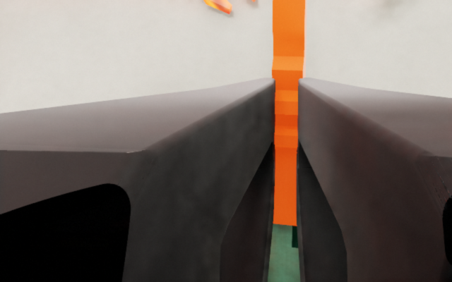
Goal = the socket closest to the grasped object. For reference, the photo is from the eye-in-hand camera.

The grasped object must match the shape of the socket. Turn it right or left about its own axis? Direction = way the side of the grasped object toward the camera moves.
Right
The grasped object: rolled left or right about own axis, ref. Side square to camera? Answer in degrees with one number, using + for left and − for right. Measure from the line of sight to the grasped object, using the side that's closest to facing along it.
7
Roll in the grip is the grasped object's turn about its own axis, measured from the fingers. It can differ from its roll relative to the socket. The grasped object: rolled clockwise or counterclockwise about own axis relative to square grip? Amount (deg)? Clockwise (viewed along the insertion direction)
Clockwise, 7°
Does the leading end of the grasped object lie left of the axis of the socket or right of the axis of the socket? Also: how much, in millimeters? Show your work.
Leading end at [286, 222], socket at [312, 232]
Gap along the axis ≈ 1.9 mm
Pushed straight in, it lands at [285, 230]
Its miss has a component of 27.2 px left
Scale that way ≈ 4.9 px/mm
Offset = 27.2 / 4.9 = 5.6 mm
Final answer: Left, 5.6 mm
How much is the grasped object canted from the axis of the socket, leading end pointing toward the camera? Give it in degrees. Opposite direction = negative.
-1
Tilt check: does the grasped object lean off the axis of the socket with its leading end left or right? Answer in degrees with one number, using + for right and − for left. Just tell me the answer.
4
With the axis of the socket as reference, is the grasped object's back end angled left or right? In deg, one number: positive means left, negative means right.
4
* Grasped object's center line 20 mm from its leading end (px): [287, 134]
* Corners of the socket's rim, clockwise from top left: [292, 214], [331, 218], [334, 252], [291, 247]
